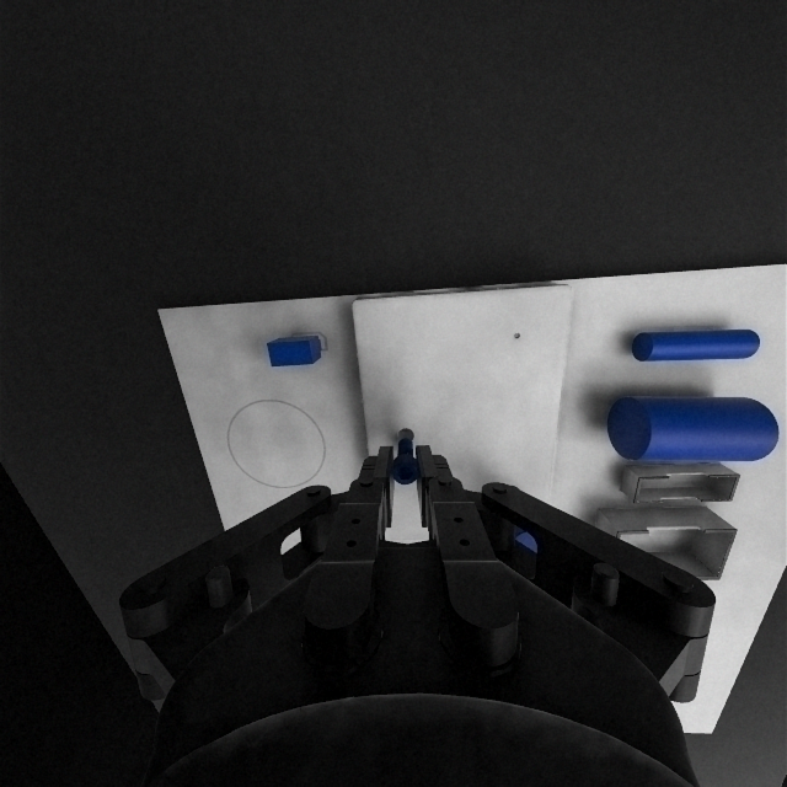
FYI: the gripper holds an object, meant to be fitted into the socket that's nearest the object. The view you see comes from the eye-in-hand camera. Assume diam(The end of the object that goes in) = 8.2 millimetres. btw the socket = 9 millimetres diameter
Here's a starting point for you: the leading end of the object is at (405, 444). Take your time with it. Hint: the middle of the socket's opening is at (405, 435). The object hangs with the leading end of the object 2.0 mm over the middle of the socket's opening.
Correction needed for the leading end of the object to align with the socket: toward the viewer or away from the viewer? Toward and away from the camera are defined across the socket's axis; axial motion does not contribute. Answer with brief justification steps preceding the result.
Leading end at (405, 444), socket at (405, 435)
Gap along the axis ≈ 2.0 mm
Pushed straight in, it lands at (405, 442)
Its miss has a component of 6.9 px away from the viewer
Scale that way ≈ 1.58 px/mm
Offset = 6.9 / 1.58 = 4.4 mm
=> toward
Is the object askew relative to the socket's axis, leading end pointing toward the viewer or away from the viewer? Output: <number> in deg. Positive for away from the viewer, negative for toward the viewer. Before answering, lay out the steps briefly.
Leading end at (405, 444)
20 mm back along its center line: (405, 464)
If it were straight, that would be at (405, 463)
The difference has a component of 1.2 px away from the viewer
At about 1.73 px/mm, that's 1.2 / 1.73 = 0.7 mm
Its rear end leans asin(0.7 / 20) = 2° that way, so its leading end points toward the viewer
=> -2
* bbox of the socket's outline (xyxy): [397, 428, 413, 442]
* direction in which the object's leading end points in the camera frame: [0.05, -0.36, 0.93]
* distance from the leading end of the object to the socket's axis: 4.3 mm
